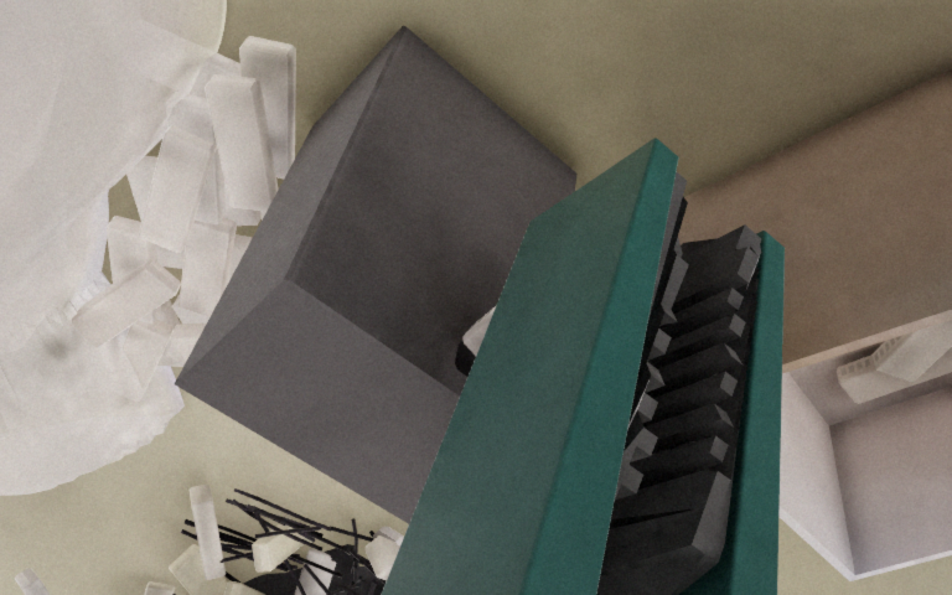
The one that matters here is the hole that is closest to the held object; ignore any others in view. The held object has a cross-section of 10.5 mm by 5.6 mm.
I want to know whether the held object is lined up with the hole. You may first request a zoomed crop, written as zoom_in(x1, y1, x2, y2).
zoom_in(380, 260, 540, 420)
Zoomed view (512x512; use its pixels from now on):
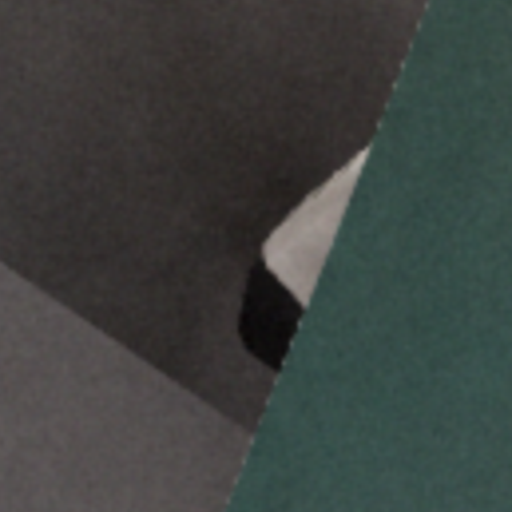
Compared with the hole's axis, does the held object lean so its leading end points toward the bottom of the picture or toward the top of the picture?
Down
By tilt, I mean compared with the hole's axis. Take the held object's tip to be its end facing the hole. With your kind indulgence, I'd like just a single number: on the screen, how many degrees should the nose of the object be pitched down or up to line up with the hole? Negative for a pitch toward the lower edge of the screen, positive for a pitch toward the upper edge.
+3°
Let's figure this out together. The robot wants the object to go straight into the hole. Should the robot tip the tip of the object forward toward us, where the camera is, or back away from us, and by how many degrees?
Back away from us, 5 degrees.
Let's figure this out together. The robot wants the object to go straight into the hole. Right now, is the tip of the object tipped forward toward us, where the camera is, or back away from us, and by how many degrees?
Forward toward us, 5 degrees.
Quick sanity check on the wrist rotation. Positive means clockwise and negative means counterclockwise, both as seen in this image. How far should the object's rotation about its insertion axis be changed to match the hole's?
-20°
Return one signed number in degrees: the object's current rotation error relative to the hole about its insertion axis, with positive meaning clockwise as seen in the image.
20
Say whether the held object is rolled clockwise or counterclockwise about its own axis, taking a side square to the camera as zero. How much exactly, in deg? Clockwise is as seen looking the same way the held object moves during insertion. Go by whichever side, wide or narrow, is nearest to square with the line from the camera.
Counterclockwise, 9°
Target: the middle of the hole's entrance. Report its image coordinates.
(332, 353)
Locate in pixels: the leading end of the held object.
(338, 309)
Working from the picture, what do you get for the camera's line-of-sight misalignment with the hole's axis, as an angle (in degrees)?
51°
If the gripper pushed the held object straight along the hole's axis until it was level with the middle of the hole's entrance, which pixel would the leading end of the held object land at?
(319, 323)
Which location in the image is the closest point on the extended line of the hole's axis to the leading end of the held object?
(352, 340)
